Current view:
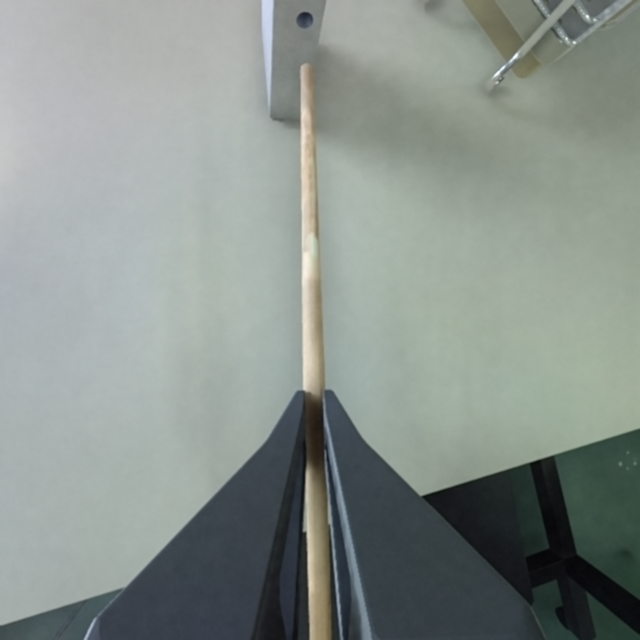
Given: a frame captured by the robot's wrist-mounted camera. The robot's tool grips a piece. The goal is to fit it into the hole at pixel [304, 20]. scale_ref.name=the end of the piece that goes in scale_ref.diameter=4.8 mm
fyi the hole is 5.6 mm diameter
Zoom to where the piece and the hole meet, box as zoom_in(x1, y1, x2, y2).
zoom_in(210, 0, 410, 200)
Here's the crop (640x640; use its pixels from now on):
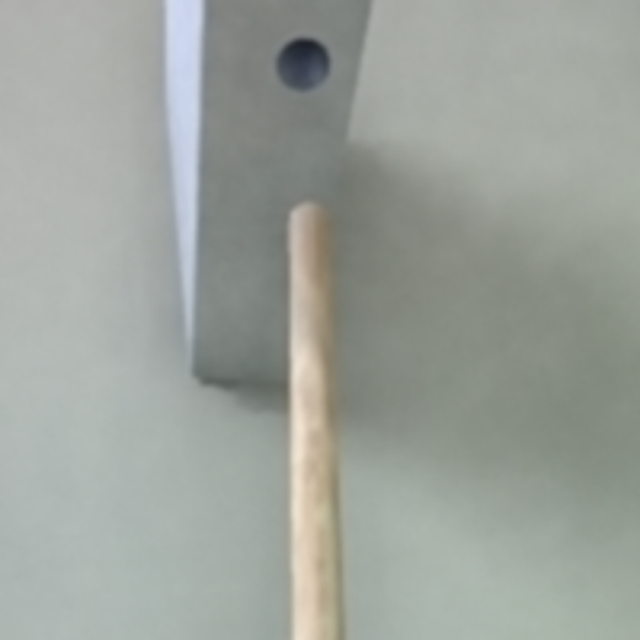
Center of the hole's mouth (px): (303,65)
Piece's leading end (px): (309,217)
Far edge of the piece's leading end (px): (311,232)
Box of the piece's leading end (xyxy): [290, 201, 328, 232]
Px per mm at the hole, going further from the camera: 9.7
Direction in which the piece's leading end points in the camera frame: [-0.03, -1.00, 0.00]
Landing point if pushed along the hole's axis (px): (303,144)
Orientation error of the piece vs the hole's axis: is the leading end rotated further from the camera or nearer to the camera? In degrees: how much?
Nearer, 0.8 deg
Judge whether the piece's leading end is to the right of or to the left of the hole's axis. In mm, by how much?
Left, 0.8 mm
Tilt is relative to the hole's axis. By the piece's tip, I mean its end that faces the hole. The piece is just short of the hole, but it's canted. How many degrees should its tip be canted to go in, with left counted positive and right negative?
+3.7°
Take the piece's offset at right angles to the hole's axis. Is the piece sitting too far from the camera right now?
Yes
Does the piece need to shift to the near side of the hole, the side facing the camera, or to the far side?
near
